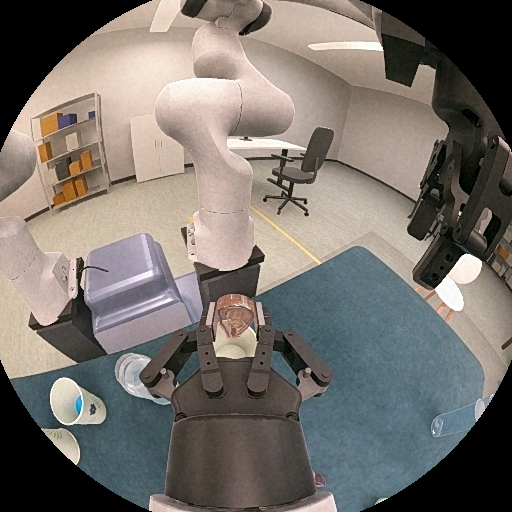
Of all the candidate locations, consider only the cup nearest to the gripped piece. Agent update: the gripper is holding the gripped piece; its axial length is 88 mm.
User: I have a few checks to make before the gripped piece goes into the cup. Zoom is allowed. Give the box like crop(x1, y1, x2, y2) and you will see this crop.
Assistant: crop(160, 280, 270, 390)
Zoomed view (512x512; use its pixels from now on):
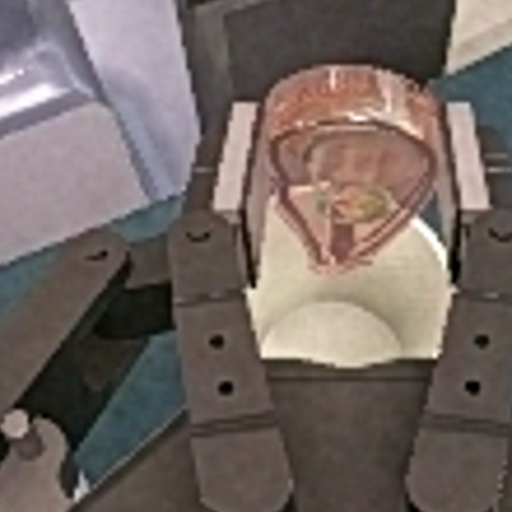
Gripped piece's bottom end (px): (329, 259)
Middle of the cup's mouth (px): (328, 295)
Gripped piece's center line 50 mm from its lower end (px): (340, 176)
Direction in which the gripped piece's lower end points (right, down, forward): [-0.16, 0.73, 0.66]
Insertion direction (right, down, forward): [-0.10, 0.74, 0.66]
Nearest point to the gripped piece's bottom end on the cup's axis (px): (328, 276)
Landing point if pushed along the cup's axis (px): (329, 278)
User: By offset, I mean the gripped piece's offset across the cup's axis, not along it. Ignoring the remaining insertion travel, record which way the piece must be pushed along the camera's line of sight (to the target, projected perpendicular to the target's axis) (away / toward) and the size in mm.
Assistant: Toward, 5 mm
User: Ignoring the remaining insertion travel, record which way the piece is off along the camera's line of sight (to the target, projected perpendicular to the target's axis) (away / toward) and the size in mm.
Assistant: Away, 5 mm
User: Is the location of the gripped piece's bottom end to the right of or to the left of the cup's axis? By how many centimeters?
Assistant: 0.0 cm
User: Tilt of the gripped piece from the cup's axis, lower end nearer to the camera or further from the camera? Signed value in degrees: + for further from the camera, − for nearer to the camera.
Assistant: +1
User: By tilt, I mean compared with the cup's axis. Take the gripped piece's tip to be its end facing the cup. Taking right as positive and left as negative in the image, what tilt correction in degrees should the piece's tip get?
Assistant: 3°
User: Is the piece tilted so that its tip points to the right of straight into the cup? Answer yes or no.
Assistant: no
